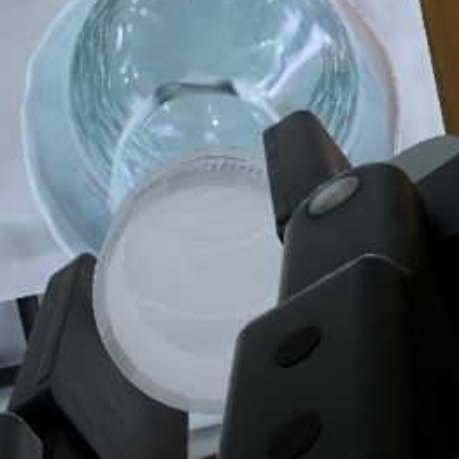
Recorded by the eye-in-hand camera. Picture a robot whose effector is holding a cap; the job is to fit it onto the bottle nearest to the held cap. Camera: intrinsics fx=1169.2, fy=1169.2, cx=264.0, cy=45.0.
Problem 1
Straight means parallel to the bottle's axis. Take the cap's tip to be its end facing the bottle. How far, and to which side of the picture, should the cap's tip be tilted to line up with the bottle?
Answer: 3° to the left
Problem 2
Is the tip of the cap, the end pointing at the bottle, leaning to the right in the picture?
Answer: Yes
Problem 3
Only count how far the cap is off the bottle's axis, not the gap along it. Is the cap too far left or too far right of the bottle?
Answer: right
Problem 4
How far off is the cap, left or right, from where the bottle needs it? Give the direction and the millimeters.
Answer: 1.9 mm right
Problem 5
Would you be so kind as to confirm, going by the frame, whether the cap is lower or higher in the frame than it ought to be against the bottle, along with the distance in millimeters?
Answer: Lower, 7.9 mm
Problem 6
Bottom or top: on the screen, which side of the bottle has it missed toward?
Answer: bottom
